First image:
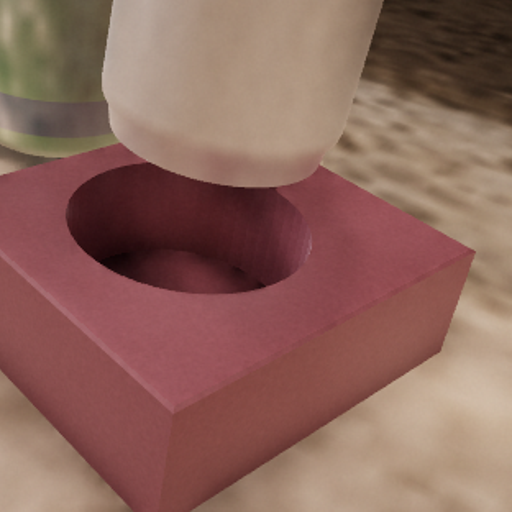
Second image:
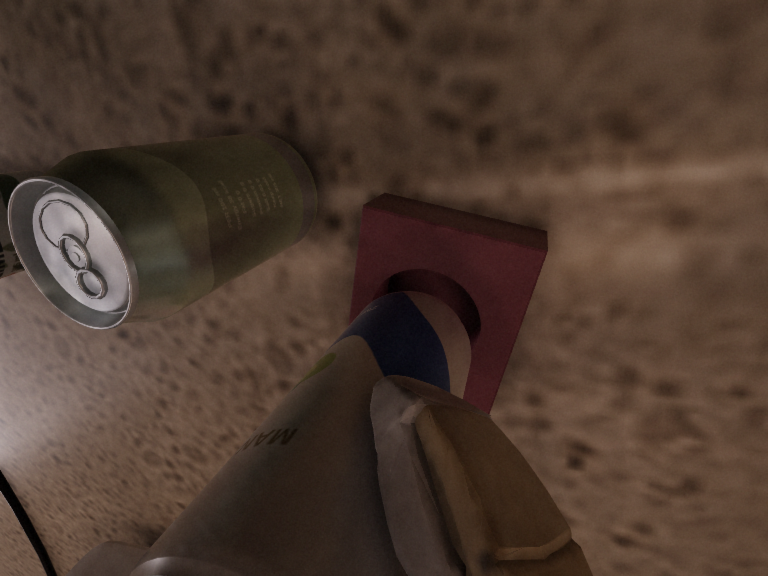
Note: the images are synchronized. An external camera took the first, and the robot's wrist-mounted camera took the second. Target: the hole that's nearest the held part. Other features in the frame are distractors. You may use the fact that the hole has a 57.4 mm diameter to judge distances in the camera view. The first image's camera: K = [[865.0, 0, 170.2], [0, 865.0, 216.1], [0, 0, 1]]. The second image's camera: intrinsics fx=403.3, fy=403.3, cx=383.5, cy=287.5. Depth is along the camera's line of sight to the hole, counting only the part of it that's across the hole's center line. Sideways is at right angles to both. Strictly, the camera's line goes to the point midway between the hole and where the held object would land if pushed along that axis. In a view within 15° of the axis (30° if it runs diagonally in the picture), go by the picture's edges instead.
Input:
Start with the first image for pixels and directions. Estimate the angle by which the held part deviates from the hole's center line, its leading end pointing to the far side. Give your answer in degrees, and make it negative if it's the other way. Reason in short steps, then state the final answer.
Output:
Leading end at x=214, y=137
20 mm back along its center line: x=233, y=52
If it were straight, that would be at x=227, y=52
The difference has a component of 1.0 px to the far side
At about 1.64 px/mm, that's 1.0 / 1.64 = 0.6 mm
Its back end leans asin(0.6 / 20) = 2° that way, so its leading end points to the near side
So: -2
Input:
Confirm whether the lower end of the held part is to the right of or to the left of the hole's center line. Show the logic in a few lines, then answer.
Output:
Leading end at x=214, y=137, hole at x=189, y=220
Gap along the axis ≈ 21.3 mm
Pushed straight in, it lands at x=202, y=219
Its miss has a component of 12.1 px right
Scale that way ≈ 4.28 px/mm
Offset = 12.1 / 4.28 = 2.8 mm
So: right
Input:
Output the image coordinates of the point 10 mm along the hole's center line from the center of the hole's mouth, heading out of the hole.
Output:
x=195, y=183
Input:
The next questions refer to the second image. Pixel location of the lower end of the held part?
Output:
x=415, y=338
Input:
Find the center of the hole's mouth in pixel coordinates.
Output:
x=423, y=321
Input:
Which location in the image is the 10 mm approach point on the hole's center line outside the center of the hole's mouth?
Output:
x=418, y=331
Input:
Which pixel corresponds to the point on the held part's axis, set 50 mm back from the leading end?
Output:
x=381, y=403
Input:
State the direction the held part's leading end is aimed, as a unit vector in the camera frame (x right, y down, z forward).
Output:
[0.30, -0.34, 0.89]
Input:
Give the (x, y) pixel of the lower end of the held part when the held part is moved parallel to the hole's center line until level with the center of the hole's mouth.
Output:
x=426, y=317
